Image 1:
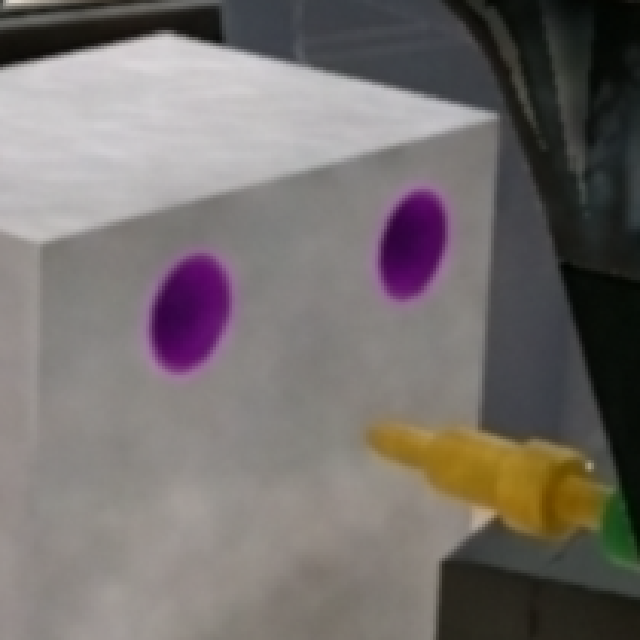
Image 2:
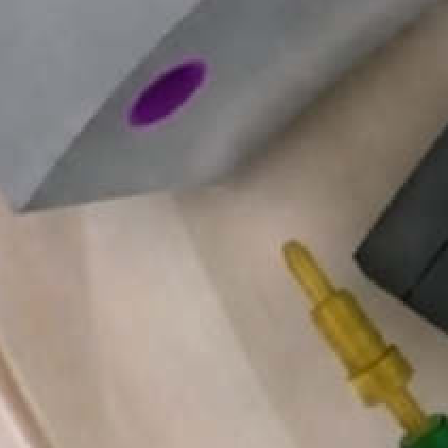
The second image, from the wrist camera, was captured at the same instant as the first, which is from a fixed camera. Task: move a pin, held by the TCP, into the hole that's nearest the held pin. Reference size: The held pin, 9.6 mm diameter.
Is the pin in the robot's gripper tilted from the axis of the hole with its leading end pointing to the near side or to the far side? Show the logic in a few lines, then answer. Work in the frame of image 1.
If it were straight, the pin would be seen about 54° from end-on
It's seen about 49° from end-on
Its back end leans 54 - 49 = 5° to the near side, so its leading end points to the far side
Answer: far side
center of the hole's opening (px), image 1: (190, 314)
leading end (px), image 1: (371, 435)
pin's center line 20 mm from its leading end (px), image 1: (509, 478)
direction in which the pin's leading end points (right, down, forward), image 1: [-0.69, -0.22, 0.69]
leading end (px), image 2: (287, 242)
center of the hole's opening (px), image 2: (167, 94)
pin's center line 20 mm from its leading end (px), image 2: (361, 349)
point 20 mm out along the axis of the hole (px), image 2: (244, 196)
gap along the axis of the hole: 28.6 mm
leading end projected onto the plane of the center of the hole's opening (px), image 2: (180, 105)
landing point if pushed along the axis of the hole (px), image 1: (179, 371)
